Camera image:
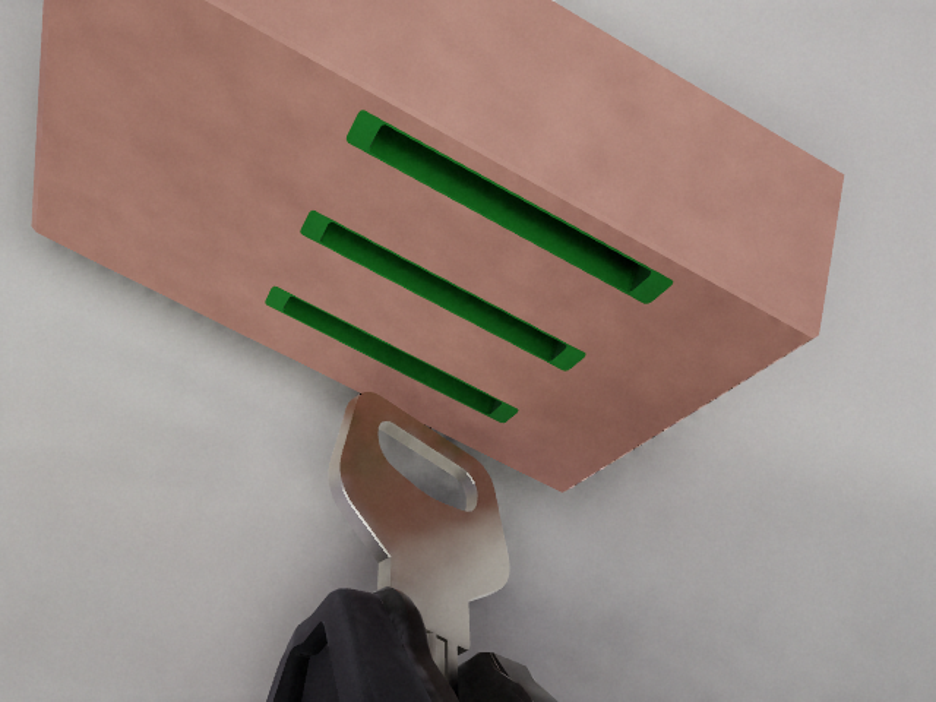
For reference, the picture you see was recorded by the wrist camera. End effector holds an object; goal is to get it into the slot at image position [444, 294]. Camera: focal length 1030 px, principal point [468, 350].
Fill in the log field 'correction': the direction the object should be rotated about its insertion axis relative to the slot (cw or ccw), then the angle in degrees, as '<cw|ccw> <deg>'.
ccw 22
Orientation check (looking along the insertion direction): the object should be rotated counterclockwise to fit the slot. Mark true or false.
True
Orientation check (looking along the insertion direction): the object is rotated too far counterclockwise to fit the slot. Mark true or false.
False
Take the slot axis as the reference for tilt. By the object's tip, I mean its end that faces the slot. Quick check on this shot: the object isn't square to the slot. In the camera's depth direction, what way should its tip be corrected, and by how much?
Toward the camera, 16°
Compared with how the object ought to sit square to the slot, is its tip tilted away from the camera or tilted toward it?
Away from the camera
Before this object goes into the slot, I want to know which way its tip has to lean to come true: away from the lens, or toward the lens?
Toward the lens
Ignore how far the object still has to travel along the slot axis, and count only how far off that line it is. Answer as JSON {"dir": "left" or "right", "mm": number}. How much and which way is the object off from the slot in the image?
{"dir": "right", "mm": 3.3}
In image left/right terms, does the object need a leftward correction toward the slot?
Yes
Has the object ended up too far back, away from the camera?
Yes
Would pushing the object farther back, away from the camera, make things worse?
Yes
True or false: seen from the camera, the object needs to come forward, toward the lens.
True
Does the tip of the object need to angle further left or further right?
Further right
